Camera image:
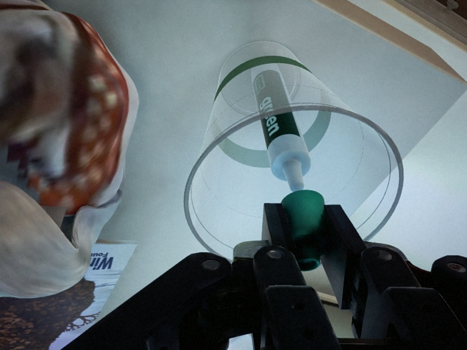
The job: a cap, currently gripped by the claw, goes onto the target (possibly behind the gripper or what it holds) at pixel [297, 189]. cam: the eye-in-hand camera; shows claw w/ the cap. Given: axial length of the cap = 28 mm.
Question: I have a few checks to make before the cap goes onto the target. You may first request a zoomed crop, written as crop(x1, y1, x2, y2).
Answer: crop(230, 150, 350, 270)
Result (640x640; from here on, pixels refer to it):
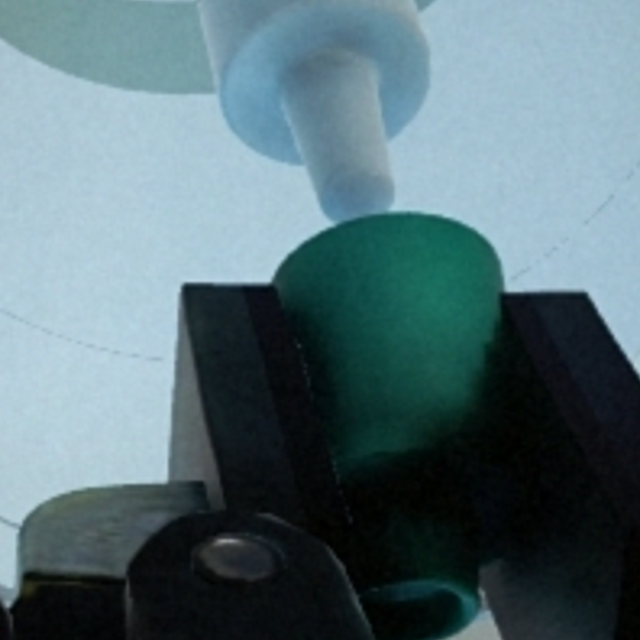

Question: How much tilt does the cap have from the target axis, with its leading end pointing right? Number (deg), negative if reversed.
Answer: +10

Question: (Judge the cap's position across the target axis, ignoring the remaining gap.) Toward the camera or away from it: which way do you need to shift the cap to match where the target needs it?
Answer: Away

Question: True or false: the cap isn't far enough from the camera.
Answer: True

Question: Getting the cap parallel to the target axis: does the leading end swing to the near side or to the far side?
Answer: Far side

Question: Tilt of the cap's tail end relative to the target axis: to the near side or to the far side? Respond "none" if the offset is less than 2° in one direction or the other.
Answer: Far side

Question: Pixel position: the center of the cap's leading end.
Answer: x=382, y=278

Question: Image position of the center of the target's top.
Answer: x=361, y=210

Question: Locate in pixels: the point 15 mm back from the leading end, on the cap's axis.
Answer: x=393, y=453

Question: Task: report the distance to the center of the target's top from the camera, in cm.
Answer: 18.3 cm

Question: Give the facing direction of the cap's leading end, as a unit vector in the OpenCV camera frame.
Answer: [0.04, -0.77, 0.63]

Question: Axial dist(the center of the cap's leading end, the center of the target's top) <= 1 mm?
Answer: No

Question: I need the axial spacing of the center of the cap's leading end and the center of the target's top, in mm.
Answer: 9.3 mm

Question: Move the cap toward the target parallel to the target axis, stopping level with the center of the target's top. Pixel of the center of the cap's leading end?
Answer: x=357, y=196

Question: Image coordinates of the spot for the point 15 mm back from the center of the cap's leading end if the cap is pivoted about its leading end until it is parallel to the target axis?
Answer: x=425, y=425

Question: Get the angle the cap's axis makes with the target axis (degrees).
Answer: 14°
